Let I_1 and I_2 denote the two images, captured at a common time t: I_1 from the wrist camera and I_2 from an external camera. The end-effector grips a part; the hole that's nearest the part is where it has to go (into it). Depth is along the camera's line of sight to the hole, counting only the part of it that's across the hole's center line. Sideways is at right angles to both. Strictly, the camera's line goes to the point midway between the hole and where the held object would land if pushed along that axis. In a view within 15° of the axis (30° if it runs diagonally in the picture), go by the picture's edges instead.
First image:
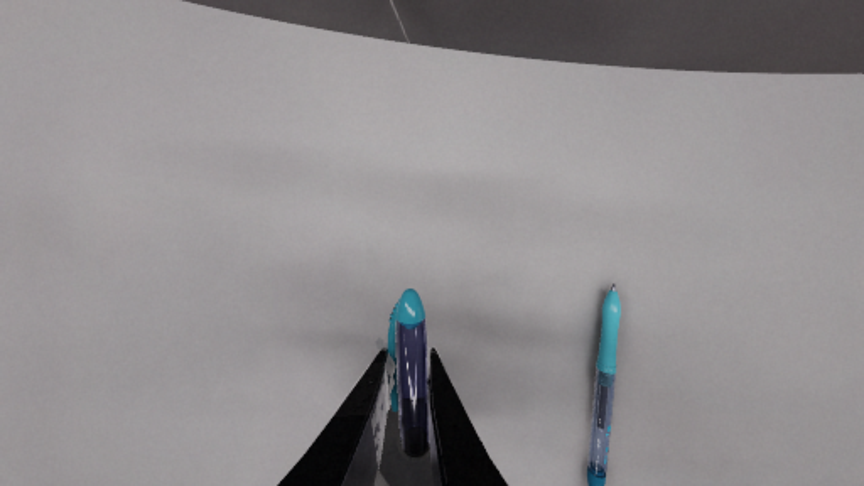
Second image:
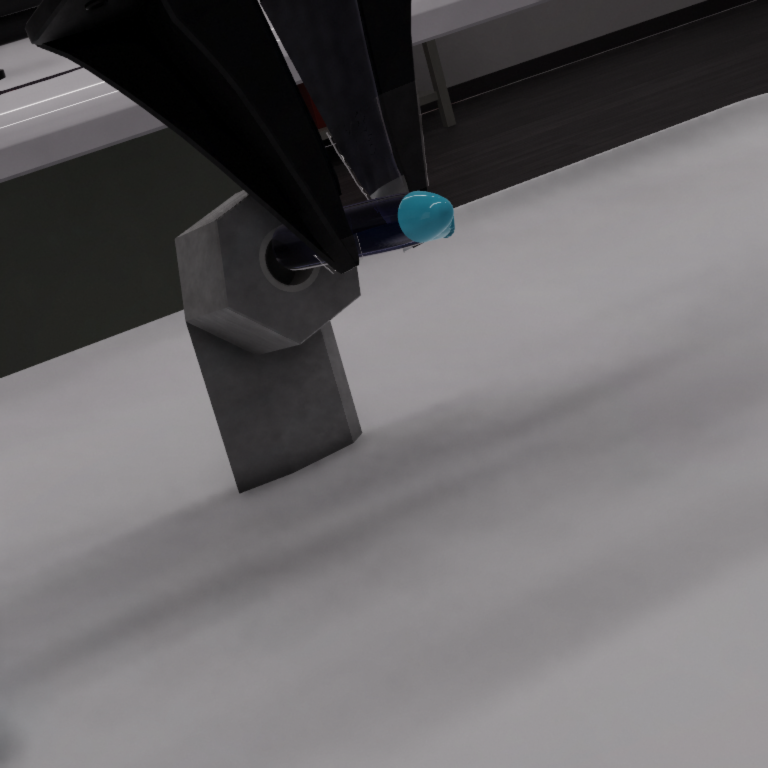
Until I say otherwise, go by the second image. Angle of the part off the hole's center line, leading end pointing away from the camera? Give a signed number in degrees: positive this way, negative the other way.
-1
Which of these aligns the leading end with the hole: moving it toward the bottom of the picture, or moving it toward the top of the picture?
Down
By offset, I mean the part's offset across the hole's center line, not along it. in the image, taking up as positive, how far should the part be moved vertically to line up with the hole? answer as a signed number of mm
-3 mm
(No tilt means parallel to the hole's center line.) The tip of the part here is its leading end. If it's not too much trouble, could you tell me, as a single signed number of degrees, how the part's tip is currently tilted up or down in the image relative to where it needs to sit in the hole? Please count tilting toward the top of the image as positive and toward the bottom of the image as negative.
+4°
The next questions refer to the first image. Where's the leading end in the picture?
(415, 440)
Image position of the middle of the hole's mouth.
(416, 441)
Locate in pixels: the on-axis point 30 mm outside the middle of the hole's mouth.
(415, 385)
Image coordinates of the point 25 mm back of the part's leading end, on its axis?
(413, 389)
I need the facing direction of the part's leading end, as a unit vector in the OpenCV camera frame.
[0.01, 0.97, 0.23]
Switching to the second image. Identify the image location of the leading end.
(294, 245)
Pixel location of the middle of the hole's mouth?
(290, 258)
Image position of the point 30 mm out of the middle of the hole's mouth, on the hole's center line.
(346, 238)
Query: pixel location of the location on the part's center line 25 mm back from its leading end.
(345, 233)
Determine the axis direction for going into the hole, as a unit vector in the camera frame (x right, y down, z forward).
[-0.46, 0.09, 0.88]
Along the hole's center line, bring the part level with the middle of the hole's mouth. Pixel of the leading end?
(287, 247)
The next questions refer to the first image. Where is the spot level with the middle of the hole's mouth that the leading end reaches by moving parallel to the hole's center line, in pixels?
(415, 447)
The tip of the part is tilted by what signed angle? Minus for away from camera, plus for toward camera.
+4°
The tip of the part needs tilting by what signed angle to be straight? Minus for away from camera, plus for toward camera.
-4°
